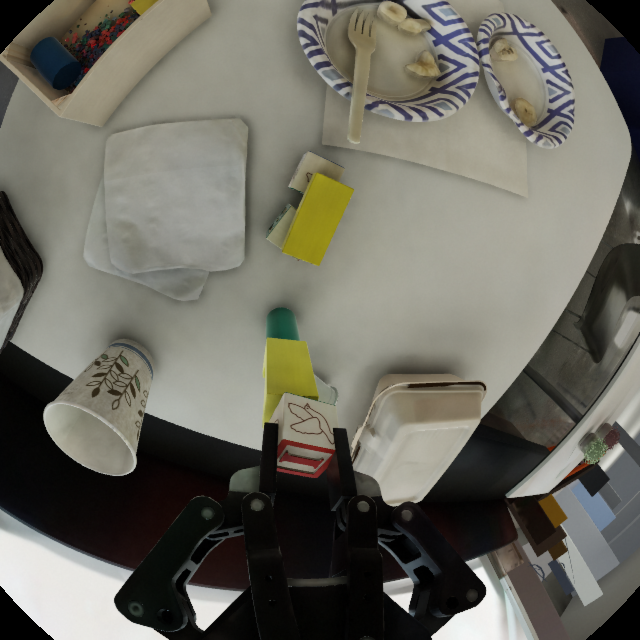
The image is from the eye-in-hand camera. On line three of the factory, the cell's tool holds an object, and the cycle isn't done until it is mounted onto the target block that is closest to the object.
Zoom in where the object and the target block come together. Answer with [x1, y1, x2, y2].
[250, 350, 370, 470]
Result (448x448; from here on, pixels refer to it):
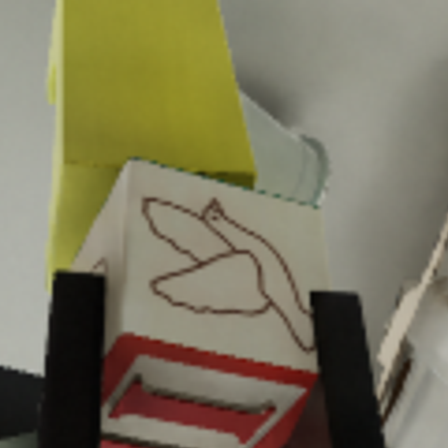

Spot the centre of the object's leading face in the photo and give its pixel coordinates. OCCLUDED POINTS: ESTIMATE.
[190, 244]

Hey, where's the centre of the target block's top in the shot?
[148, 239]

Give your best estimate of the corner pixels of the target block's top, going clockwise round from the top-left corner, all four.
[62, 162], [260, 174], [223, 304], [45, 296]

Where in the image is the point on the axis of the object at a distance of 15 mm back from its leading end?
[190, 325]

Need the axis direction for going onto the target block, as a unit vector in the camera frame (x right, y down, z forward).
[-0.16, -0.45, 0.88]

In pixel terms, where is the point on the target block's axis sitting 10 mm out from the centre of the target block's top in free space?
[154, 287]

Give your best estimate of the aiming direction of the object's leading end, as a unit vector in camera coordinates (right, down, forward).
[-0.05, -0.52, 0.85]

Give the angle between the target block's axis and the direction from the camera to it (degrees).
46

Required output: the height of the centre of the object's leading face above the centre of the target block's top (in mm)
5.1

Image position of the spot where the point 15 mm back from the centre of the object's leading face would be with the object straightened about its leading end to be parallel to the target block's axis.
[202, 320]

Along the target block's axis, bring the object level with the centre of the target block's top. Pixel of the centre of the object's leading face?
[186, 220]

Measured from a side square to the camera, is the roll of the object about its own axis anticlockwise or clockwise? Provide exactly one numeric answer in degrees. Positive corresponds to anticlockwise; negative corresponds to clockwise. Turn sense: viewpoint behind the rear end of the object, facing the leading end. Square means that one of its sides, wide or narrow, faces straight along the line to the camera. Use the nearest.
-22

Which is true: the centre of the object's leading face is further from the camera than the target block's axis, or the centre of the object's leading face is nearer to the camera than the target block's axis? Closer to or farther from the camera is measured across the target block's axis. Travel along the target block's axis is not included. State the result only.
nearer

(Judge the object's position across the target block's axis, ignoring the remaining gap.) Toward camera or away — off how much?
3.0 mm toward the camera.

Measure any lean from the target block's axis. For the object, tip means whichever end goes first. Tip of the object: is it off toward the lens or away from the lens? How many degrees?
Toward the lens, 4°

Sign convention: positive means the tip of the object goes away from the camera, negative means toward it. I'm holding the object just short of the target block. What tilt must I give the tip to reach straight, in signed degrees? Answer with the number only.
4

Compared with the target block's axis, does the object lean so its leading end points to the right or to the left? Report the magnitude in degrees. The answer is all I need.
6 degrees right

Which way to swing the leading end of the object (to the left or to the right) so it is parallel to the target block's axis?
left

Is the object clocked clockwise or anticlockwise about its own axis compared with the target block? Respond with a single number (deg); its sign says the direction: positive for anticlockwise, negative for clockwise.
-12

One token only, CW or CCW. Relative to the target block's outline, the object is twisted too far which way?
CW
